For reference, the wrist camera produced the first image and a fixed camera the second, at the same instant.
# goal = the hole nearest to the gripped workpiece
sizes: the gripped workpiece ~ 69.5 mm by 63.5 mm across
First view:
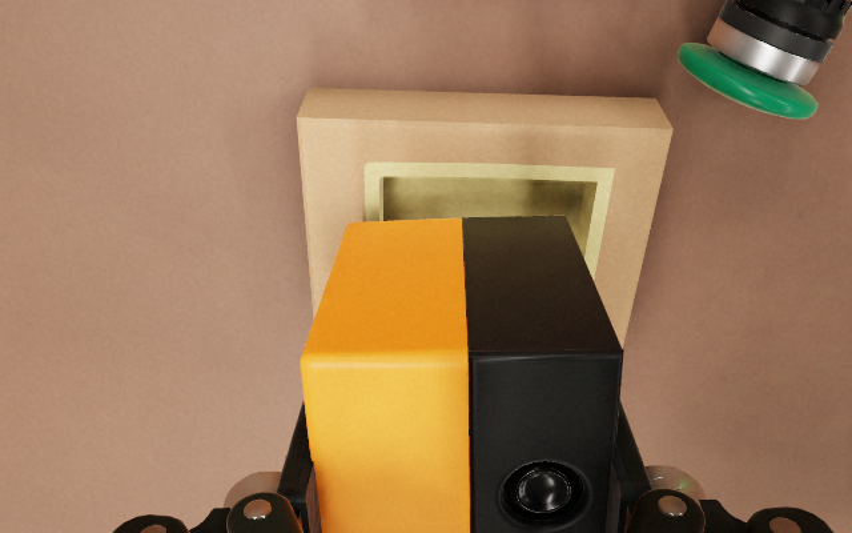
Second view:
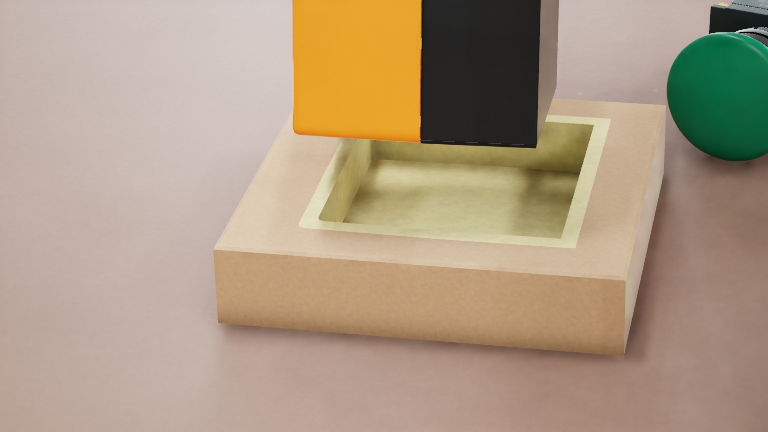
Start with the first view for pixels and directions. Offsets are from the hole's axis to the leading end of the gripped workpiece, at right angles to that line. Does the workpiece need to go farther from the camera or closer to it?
Closer to the camera, by 3.9 mm.

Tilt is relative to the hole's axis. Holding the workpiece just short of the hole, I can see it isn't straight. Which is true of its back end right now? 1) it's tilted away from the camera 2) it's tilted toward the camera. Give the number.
2

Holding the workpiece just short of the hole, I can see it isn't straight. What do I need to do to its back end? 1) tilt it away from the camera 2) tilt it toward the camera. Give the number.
1

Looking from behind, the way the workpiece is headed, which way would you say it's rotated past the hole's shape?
Counterclockwise.

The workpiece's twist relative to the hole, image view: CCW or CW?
CCW

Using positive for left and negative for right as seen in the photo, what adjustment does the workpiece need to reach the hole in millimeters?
-7.7 mm
